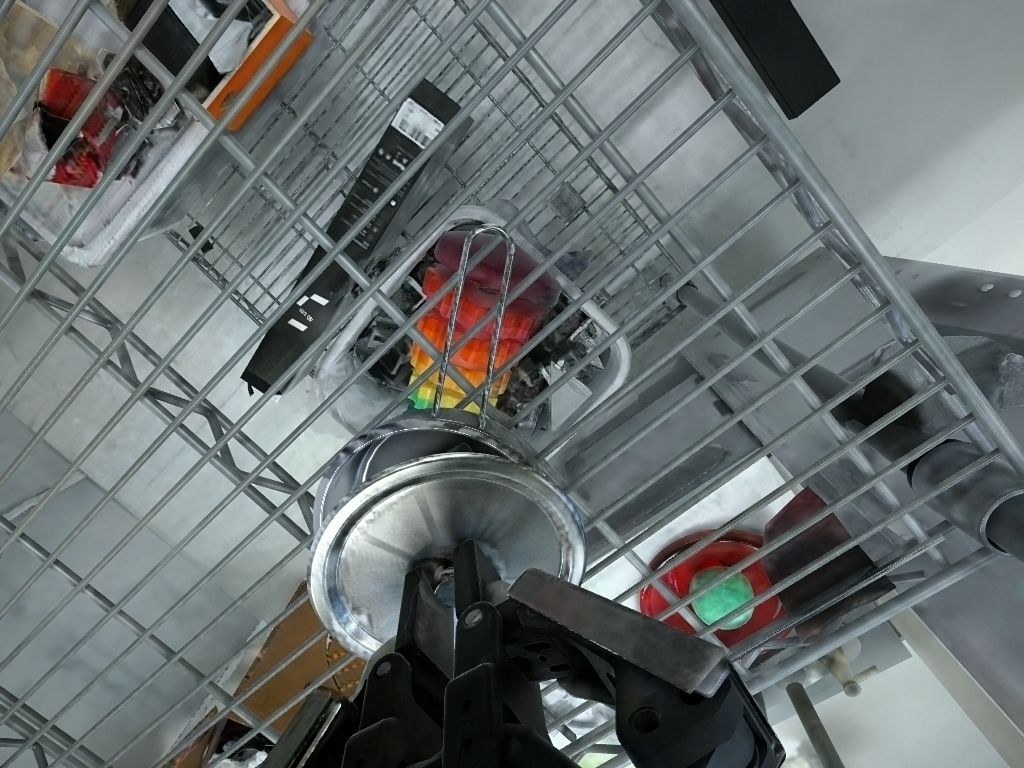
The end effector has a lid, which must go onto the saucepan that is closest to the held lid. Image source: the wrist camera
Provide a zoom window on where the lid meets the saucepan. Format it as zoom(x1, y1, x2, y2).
zoom(200, 218, 750, 768)
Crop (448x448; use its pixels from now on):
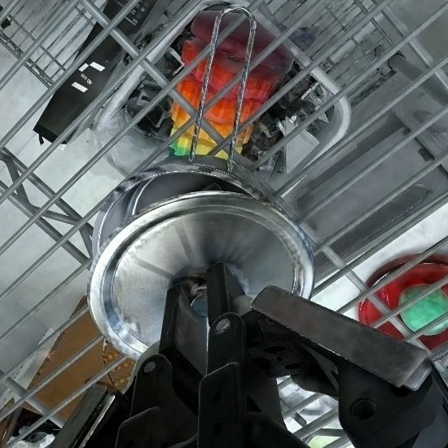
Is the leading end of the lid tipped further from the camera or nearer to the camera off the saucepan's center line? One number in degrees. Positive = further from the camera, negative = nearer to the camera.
-1
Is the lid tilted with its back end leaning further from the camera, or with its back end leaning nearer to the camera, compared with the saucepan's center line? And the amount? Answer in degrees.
1° further
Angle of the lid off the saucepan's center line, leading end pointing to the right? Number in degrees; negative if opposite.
-15
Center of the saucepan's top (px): (191, 259)
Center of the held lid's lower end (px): (206, 287)
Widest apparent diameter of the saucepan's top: 204 px
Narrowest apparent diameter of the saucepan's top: 173 px
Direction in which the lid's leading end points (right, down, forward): [-0.17, -0.39, 0.90]
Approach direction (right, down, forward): [0.07, -0.31, 0.95]
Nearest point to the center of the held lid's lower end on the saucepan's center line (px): (182, 284)
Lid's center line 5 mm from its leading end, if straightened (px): (204, 294)
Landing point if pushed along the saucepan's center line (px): (212, 262)
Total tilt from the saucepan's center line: 15°
